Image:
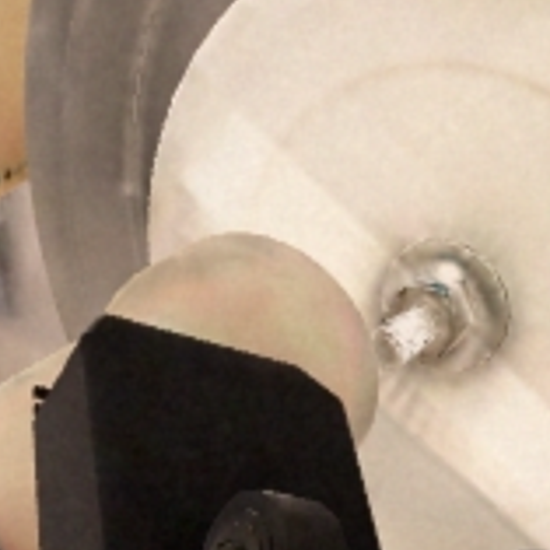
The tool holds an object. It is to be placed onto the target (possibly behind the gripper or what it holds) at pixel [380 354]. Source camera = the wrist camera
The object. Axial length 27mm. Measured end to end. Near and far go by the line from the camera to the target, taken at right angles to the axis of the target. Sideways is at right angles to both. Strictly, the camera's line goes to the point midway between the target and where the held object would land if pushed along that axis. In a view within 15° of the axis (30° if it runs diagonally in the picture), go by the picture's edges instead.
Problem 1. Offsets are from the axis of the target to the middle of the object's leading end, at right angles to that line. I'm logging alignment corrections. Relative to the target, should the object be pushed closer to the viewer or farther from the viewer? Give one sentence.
It should be pushed farther from the viewer.

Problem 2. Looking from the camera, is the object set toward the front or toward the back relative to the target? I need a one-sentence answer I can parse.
It is set toward the front.

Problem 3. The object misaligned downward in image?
No

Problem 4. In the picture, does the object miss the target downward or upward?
It misses upward in the picture.

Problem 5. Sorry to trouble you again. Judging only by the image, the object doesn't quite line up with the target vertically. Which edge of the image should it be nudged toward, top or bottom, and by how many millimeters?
Bottom, 5.9 mm
